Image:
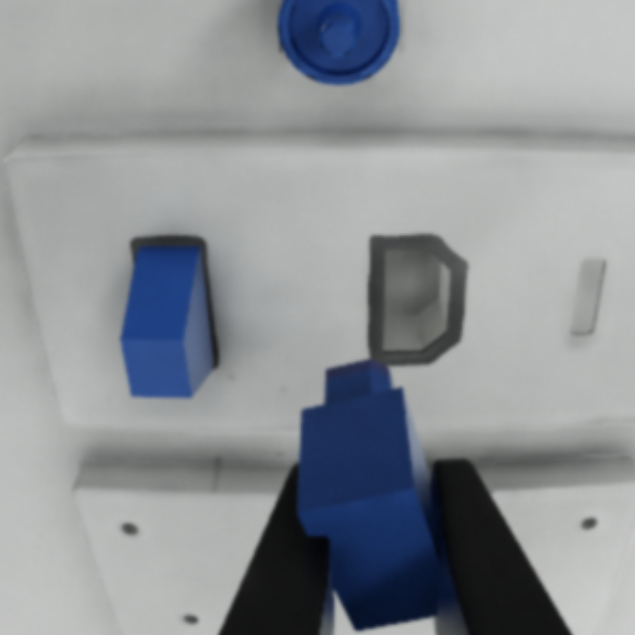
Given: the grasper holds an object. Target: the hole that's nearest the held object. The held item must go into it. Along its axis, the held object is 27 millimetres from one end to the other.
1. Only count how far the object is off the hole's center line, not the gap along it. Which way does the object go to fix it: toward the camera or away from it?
Toward the camera, 2.8 mm.
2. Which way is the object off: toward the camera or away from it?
Away from the camera, 2.8 mm.
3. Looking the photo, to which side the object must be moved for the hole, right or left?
Right
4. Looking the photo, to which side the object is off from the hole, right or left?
Left
